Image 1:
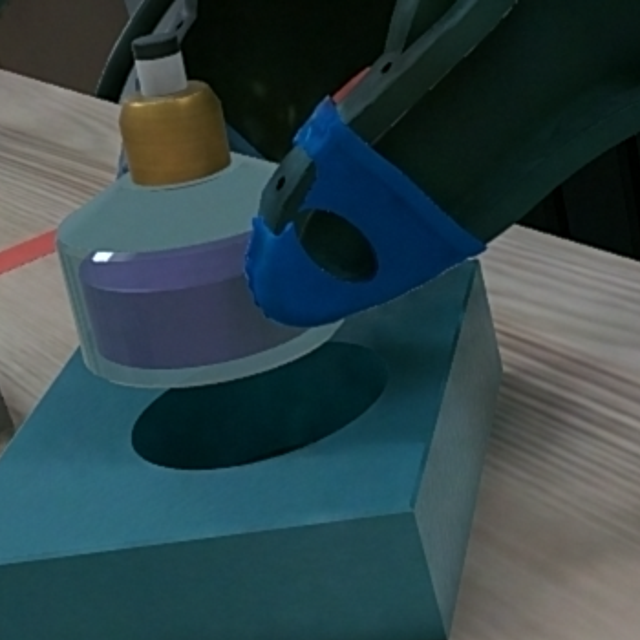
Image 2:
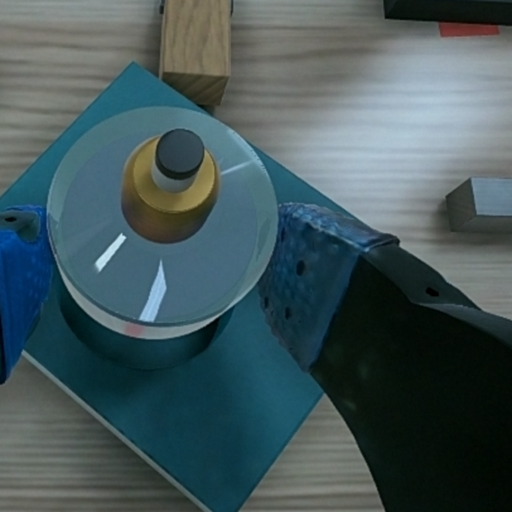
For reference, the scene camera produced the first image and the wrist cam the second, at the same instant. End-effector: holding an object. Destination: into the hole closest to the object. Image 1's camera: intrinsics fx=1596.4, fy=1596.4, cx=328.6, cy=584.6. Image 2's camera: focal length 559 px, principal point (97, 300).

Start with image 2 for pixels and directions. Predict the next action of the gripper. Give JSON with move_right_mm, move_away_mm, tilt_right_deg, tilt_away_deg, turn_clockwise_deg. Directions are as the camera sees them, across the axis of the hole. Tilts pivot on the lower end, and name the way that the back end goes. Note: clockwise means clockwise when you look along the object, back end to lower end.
{"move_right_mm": 0.5, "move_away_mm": -3.8, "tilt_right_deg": -1, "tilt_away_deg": 6, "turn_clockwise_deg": 0}
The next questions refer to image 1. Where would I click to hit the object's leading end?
(215, 336)
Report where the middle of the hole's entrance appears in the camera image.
(259, 401)
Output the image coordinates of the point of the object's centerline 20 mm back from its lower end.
(191, 218)
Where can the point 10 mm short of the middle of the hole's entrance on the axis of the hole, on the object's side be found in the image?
(242, 348)
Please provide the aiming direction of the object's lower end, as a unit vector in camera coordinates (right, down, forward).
[0.16, 0.86, 0.48]
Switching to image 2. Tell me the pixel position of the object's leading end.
(152, 243)
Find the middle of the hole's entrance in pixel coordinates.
(146, 277)
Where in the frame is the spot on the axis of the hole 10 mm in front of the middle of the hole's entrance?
(149, 264)
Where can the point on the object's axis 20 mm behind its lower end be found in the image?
(161, 214)
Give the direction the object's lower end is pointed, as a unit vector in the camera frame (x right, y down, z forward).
[0.02, 0.18, 0.98]
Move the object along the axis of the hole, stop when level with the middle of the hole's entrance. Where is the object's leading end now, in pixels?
(147, 263)
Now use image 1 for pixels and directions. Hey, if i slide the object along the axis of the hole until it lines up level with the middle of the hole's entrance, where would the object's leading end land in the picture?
(238, 410)
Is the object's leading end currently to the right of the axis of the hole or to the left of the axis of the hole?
left
